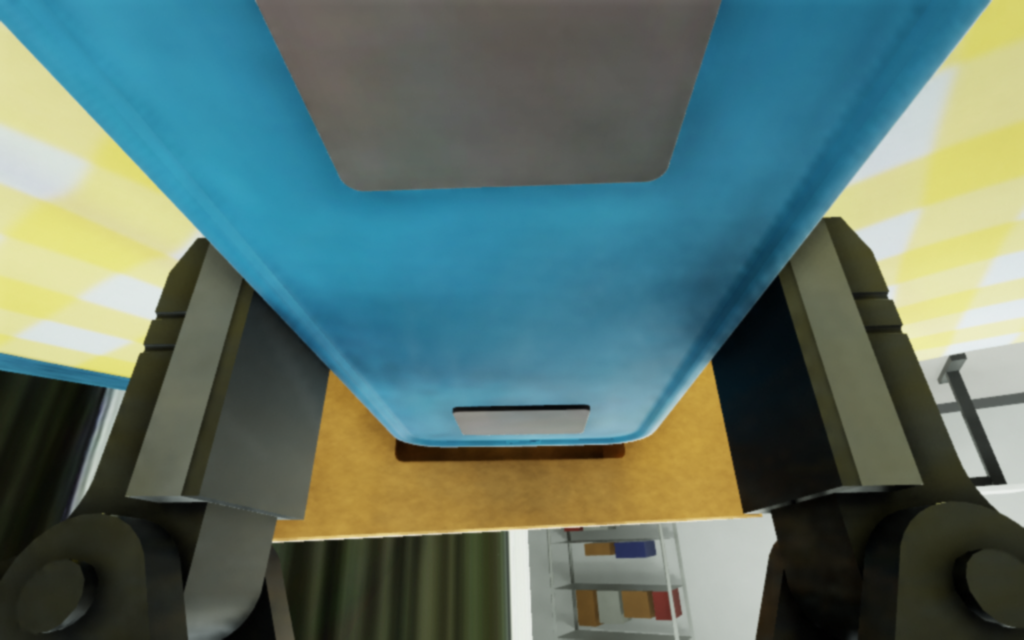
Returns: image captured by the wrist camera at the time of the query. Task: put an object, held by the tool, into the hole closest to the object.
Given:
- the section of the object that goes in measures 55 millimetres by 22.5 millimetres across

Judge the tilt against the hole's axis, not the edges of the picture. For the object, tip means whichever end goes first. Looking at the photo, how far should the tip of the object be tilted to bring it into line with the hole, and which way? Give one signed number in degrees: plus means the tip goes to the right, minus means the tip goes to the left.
-16°
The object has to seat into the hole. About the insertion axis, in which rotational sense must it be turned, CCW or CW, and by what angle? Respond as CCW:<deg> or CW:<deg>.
CCW:3
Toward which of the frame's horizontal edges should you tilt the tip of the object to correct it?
Toward the top edge
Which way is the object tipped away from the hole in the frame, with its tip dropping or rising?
dropping
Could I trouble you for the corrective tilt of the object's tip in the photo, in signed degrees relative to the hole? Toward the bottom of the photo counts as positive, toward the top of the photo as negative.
-4°
